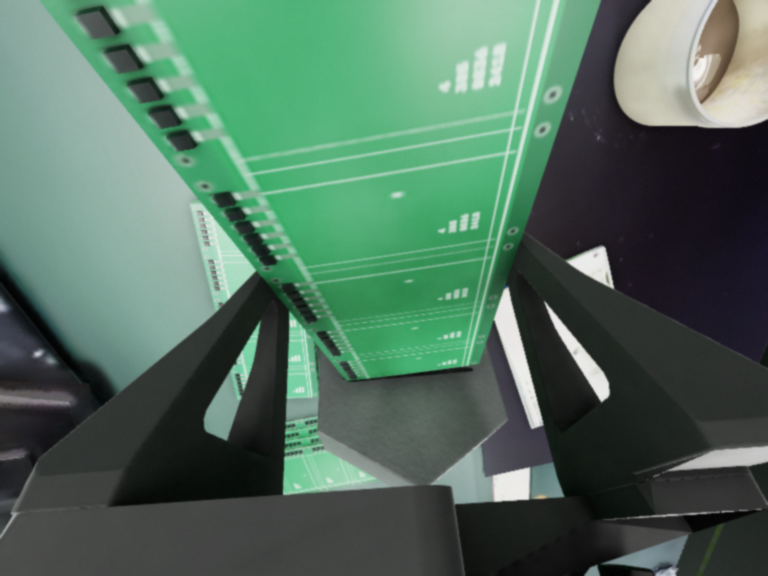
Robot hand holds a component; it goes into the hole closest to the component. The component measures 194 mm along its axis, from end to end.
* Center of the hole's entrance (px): (408, 372)
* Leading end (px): (411, 371)
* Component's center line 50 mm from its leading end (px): (405, 339)
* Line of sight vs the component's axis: 17°
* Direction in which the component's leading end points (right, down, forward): [0.13, 0.52, 0.84]
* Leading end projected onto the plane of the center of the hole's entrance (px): (410, 378)
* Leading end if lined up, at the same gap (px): (409, 366)
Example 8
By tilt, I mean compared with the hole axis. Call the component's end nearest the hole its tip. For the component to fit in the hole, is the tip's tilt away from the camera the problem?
Yes
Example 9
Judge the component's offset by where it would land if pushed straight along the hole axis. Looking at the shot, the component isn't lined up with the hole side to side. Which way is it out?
Right
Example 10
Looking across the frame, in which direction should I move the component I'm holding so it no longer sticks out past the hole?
To the left.
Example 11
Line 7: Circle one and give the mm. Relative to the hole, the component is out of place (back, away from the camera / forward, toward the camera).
Forward, toward the camera, 3 mm
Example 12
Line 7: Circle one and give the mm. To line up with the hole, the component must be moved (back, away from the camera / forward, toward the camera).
Back, away from the camera, 3 mm
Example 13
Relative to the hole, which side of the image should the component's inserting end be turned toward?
Left
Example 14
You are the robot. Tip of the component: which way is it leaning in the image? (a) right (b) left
a
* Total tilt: 12°
